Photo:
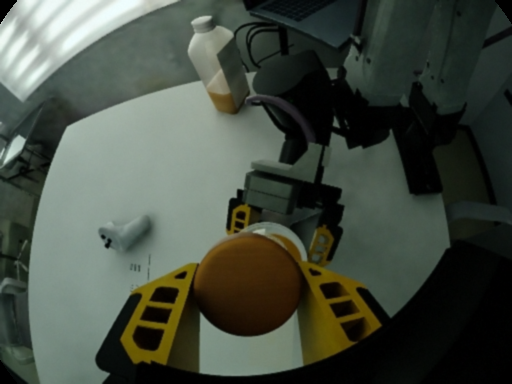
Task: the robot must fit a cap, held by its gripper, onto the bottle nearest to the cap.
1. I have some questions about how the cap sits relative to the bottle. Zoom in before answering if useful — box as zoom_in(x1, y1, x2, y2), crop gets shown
zoom_in(170, 190, 320, 340)
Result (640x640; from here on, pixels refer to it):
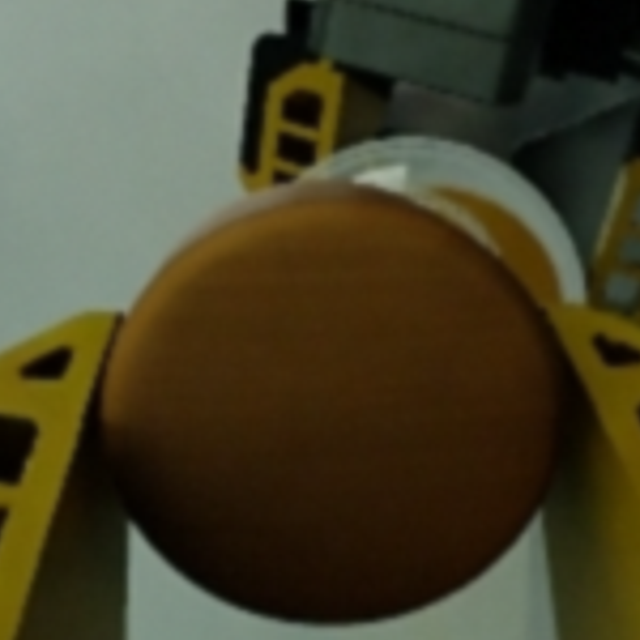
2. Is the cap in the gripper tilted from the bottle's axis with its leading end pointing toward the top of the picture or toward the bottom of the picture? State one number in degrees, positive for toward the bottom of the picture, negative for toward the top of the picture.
-15
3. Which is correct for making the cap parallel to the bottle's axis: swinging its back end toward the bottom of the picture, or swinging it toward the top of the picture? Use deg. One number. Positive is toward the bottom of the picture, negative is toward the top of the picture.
-15
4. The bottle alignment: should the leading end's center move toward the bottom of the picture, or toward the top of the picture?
Up
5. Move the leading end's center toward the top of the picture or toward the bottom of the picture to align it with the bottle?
Up
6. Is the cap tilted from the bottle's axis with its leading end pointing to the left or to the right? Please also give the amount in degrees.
Left, 15°
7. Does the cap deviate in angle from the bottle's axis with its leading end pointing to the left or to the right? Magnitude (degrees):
Left, 15°
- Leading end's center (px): [324, 364]
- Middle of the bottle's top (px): [373, 303]
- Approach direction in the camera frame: [0.16, 0.35, 0.92]
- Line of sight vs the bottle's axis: 9°
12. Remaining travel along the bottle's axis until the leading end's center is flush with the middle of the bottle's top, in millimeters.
Hard to tell when looking along the axis: probably 2 to 16 mm. A side view would help.
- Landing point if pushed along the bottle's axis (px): [340, 362]
